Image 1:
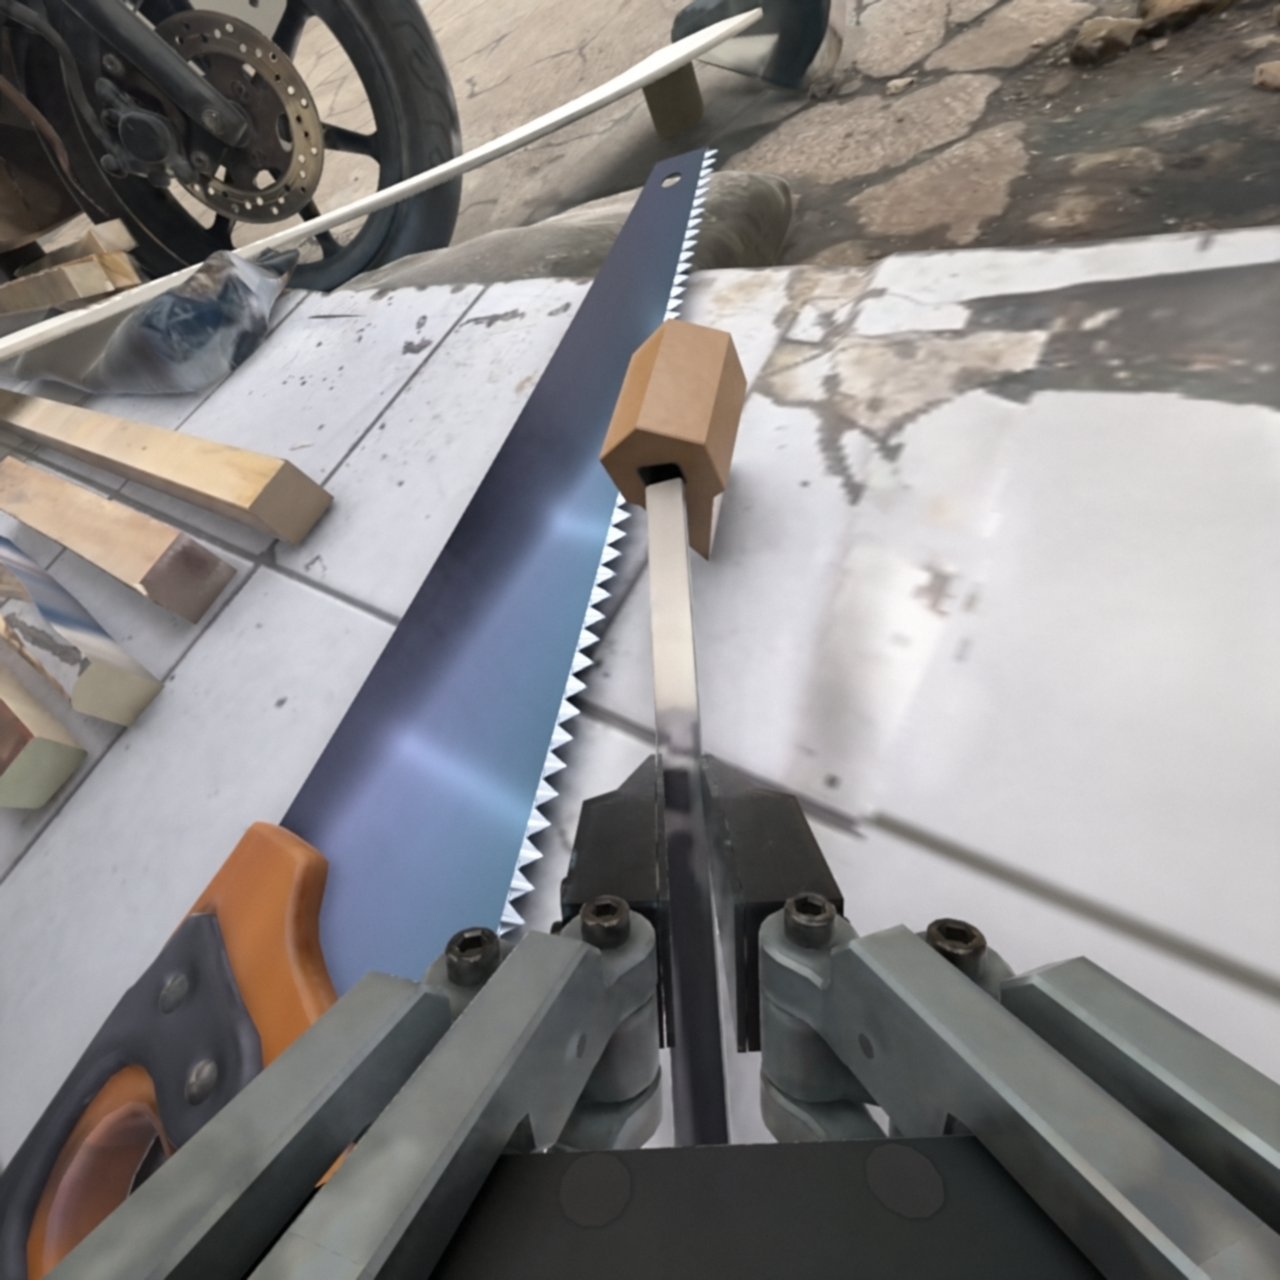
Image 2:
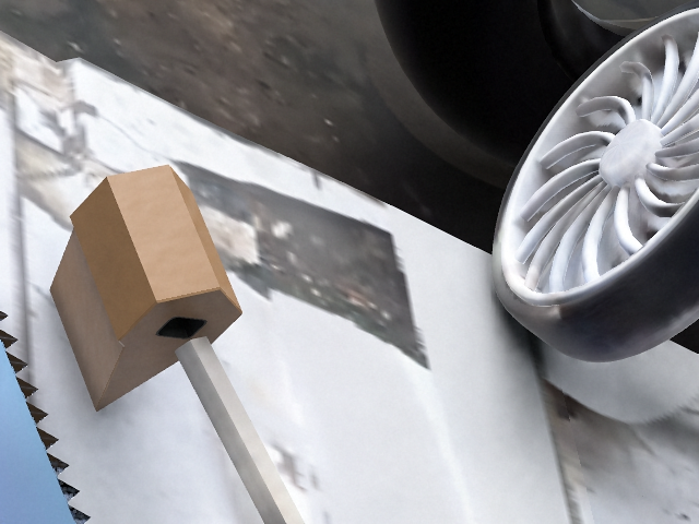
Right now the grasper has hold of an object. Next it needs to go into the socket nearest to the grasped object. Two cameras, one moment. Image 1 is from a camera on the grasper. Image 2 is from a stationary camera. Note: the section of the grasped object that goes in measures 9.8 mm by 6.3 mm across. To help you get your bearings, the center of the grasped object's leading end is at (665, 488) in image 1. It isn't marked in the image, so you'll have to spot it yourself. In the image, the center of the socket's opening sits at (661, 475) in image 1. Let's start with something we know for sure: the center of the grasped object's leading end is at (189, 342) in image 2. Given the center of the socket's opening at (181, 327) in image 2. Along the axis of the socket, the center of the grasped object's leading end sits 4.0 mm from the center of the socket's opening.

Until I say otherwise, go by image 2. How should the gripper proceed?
Swing the object's back end 5° to the left and 13° toward the viewer, pivoting on its leading end. Roll it 11° anticlockwise, as seen from its back end. Shift the object 1.6 mm toward the viewer. Then guide it straight in.
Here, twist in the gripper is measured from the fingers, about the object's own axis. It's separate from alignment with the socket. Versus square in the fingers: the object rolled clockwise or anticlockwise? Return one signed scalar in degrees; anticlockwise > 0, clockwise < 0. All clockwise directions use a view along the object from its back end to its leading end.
+10
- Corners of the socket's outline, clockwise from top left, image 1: (636, 468), (676, 462), (687, 483), (648, 488)
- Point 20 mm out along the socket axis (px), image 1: (645, 537)
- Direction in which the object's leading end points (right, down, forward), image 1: [-0.03, -0.88, 0.47]
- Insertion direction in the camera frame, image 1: [0.22, -0.87, 0.44]
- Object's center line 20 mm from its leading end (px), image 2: (224, 409)
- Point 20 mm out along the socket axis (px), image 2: (207, 391)
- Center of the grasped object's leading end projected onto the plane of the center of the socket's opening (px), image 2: (184, 329)
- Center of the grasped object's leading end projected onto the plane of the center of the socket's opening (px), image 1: (668, 476)
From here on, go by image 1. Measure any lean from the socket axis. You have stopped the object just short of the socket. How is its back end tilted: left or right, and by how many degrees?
Right, 14°
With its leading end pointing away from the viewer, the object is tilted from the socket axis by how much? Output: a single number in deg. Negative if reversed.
+3
